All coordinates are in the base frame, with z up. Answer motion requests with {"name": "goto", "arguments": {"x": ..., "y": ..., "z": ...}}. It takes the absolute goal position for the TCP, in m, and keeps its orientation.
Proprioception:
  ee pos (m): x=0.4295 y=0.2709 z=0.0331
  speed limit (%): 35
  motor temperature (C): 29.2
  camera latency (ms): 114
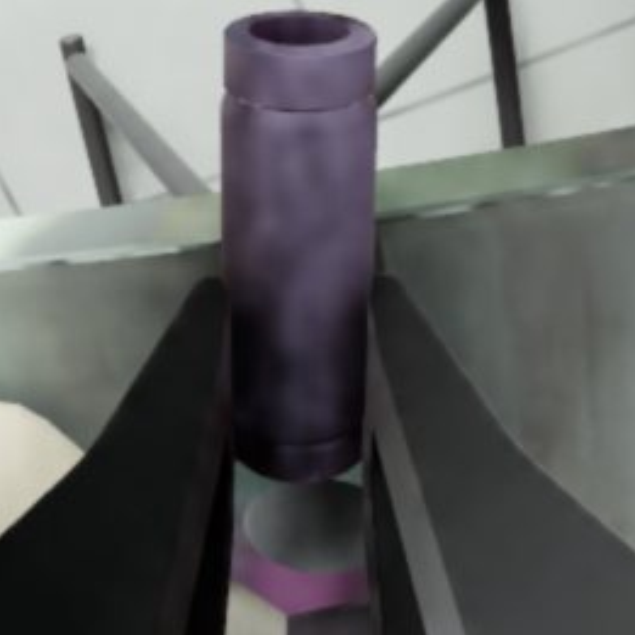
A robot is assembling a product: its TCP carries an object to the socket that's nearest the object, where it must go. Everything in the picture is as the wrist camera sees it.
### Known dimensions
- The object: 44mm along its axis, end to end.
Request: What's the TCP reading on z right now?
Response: 0.0331
